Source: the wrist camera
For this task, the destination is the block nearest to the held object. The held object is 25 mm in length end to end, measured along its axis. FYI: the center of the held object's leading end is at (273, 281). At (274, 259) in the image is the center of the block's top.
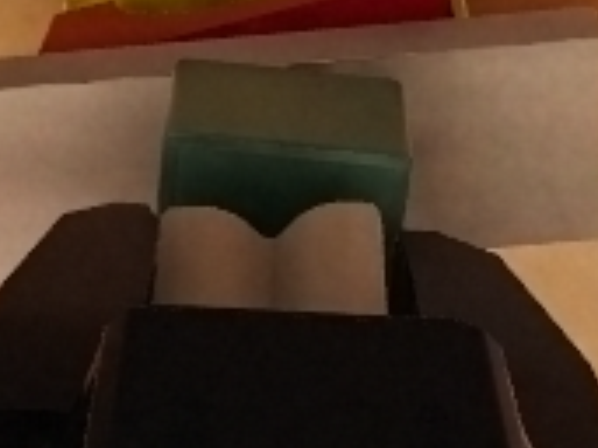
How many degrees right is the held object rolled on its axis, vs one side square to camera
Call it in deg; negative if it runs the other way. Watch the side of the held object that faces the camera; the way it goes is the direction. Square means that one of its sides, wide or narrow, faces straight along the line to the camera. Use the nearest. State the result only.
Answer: -2

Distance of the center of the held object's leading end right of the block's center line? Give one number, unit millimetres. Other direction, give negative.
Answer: -0.1

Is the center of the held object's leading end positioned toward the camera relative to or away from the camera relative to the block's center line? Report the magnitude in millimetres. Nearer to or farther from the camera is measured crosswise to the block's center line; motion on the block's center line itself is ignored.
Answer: Toward, 0.4 mm

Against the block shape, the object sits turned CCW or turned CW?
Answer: CCW

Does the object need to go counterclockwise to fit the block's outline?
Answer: No

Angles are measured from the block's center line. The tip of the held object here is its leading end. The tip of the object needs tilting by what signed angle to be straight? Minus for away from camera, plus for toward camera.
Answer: -17°
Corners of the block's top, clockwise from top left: (163, 132), (412, 158), (379, 379), (142, 355)
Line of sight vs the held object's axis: 43°
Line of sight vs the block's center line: 25°
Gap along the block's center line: 6.8 mm
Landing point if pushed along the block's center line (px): (273, 256)
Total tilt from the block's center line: 17°
